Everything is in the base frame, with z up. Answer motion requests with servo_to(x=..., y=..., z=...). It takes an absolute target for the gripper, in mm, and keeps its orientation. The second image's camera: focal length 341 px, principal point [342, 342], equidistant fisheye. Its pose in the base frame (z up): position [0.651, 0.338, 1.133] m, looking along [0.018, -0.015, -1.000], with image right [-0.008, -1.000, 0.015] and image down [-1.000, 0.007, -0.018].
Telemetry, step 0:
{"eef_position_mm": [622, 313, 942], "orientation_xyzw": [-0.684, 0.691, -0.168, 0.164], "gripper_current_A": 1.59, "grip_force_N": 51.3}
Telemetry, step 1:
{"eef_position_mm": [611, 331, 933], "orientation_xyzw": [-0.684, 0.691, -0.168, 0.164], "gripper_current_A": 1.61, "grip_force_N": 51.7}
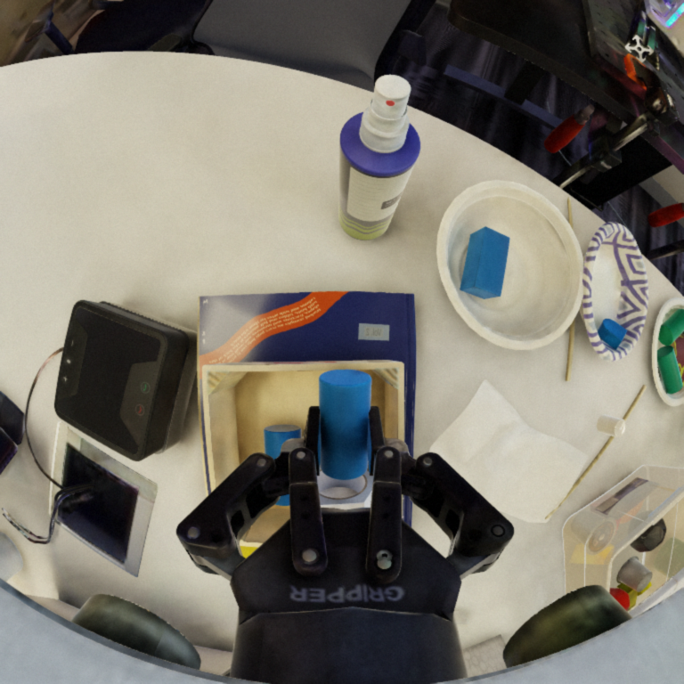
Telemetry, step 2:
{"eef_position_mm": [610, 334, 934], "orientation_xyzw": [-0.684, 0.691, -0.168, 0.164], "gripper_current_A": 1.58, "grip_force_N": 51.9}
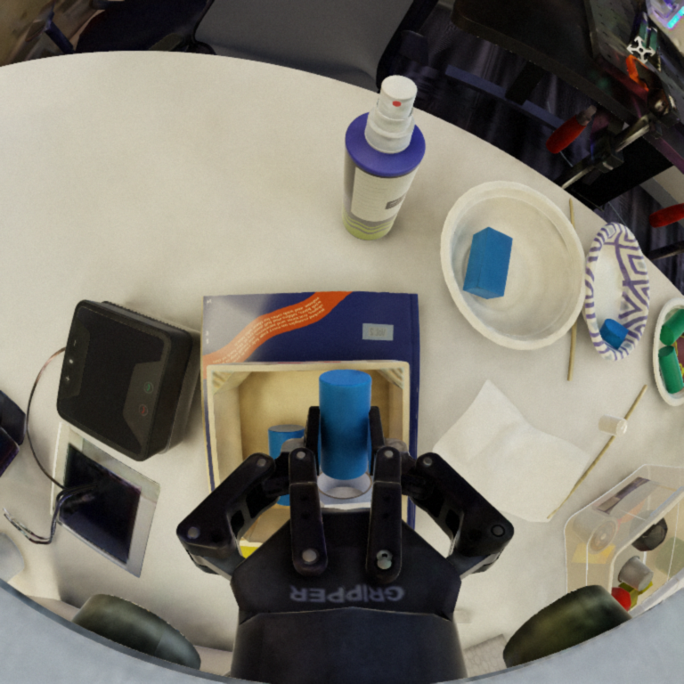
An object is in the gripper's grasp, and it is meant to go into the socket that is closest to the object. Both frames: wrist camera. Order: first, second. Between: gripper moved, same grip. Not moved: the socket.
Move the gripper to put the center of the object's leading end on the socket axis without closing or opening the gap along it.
servo_to(x=611, y=334, z=931)
